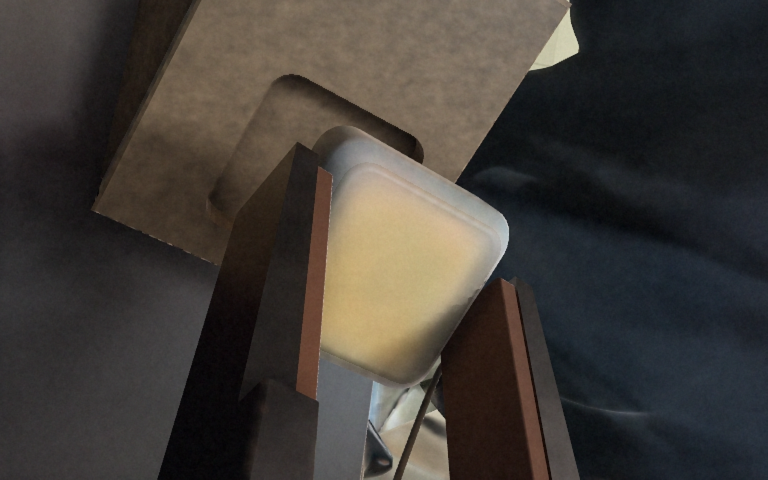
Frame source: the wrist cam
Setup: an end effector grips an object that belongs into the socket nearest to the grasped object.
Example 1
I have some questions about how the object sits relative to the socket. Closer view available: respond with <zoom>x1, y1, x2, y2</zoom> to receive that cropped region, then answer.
<zoom>130, 0, 570, 440</zoom>
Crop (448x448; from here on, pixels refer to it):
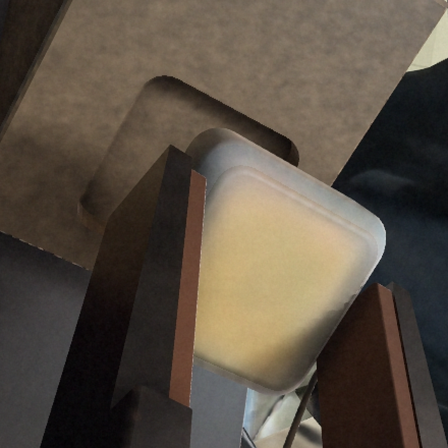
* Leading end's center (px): (239, 255)
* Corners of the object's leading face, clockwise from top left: (205, 113), (374, 212), (270, 380), (96, 301)
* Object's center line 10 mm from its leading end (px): (256, 276)
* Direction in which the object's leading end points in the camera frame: [-0.27, -0.31, 0.91]
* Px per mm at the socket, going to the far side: 4.7
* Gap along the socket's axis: 36 mm
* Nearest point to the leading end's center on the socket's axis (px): (208, 265)
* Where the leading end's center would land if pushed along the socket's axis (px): (214, 176)
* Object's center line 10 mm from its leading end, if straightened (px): (249, 284)
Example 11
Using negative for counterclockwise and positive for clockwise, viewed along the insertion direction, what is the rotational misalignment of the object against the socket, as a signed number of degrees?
+2.2°
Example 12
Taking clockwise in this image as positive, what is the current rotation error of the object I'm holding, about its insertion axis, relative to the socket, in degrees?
+2.2°
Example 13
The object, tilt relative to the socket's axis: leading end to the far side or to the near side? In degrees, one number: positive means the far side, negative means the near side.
4.8
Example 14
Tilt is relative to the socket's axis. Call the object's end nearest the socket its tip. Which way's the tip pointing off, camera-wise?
Away from the camera.
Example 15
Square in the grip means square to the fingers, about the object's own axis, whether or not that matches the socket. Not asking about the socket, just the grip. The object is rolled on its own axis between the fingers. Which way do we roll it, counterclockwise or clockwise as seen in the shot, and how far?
Clockwise, 2.6°
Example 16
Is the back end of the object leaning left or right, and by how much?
Right, 7.9°
